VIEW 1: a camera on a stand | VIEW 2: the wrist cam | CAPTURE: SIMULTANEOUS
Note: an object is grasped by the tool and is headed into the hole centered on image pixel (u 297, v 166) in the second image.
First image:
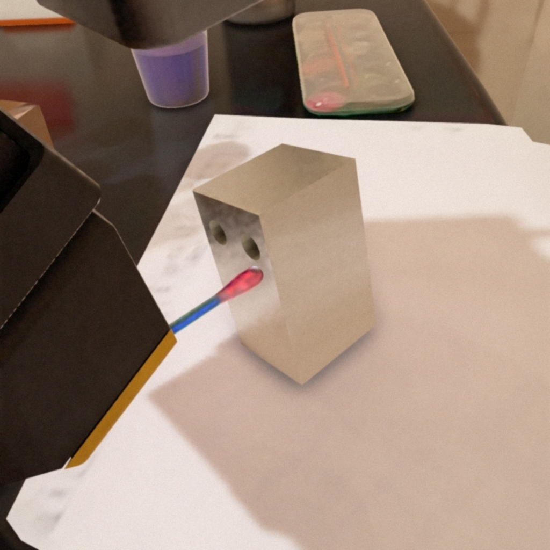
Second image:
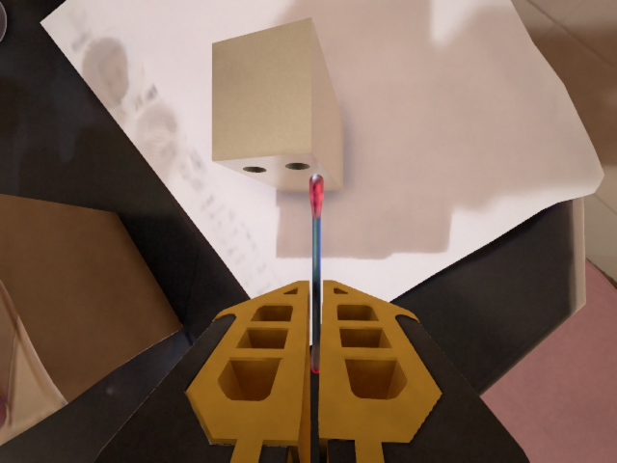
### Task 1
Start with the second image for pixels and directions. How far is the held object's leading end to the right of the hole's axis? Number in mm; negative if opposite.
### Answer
7.6
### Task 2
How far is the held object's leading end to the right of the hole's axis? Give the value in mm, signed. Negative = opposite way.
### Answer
7.6
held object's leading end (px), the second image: [316, 174]
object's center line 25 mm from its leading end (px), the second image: [316, 235]
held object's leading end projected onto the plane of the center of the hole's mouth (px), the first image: [266, 267]
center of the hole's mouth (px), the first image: [250, 247]
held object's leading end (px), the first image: [261, 271]
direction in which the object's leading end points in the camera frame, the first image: [0.74, -0.49, 0.47]
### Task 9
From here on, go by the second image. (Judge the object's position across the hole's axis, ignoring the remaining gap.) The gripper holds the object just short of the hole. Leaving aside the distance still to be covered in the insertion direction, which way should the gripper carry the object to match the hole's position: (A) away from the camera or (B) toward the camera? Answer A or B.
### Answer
B
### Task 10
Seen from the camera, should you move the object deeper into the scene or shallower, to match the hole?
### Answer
Shallower
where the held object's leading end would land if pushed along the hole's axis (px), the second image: [316, 169]
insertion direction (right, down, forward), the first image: [0.74, -0.49, 0.46]
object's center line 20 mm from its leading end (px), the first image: [211, 303]
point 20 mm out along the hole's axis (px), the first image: [200, 277]
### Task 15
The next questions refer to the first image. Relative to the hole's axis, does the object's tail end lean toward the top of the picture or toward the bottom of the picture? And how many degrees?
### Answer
0°
